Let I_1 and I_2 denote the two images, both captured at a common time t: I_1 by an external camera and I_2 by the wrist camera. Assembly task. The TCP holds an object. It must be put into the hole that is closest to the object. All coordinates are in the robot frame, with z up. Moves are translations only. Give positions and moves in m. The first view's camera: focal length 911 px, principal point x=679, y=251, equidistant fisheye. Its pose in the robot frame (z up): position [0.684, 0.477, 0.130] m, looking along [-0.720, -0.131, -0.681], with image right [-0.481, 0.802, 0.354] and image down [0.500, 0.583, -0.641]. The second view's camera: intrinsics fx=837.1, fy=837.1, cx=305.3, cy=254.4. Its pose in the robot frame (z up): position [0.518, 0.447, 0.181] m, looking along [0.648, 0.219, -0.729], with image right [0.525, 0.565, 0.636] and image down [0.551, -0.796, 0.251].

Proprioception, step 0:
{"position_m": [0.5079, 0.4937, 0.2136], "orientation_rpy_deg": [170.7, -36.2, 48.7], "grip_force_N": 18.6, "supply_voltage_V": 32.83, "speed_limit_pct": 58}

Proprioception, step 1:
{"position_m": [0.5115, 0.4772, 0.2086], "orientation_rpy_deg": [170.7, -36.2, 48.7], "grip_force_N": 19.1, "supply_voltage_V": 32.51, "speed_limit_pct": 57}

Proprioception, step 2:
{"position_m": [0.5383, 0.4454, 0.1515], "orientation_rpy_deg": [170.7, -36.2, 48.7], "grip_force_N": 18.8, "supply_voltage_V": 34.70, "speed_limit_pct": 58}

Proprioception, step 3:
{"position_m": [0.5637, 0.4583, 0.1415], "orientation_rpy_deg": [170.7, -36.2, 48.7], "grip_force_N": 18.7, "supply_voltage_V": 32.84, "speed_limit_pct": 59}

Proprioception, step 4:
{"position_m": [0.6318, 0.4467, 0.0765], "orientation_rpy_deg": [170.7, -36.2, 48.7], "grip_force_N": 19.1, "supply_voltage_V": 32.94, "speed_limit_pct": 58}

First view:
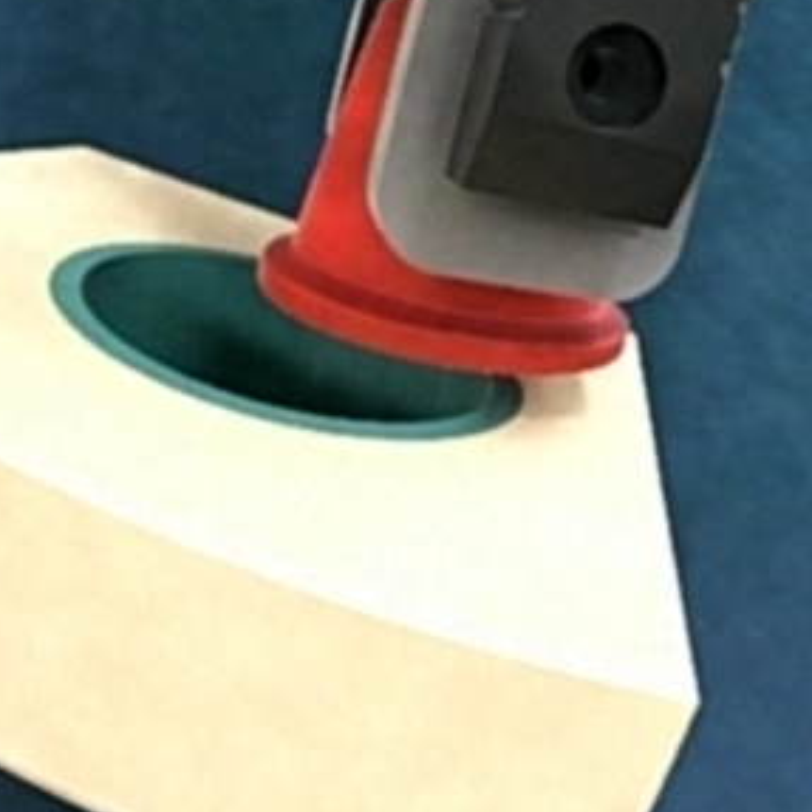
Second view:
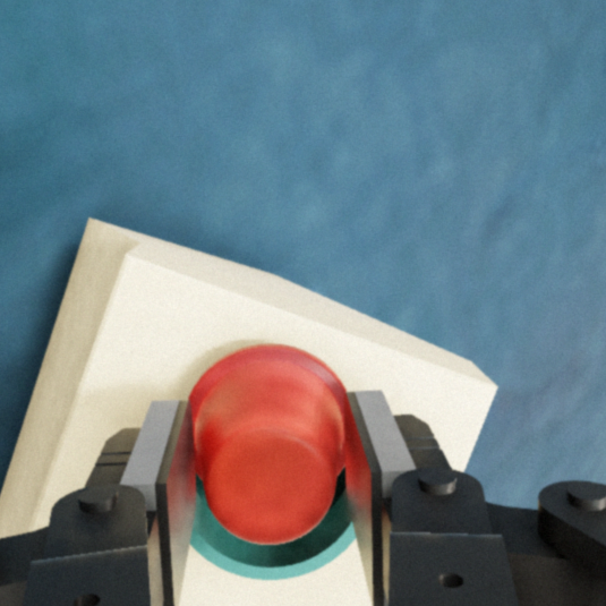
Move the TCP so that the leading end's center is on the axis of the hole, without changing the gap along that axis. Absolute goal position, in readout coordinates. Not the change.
[0.6402, 0.4371, 0.0791]
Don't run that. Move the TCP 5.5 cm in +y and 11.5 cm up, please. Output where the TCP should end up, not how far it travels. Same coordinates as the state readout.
[0.6318, 0.5017, 0.1915]
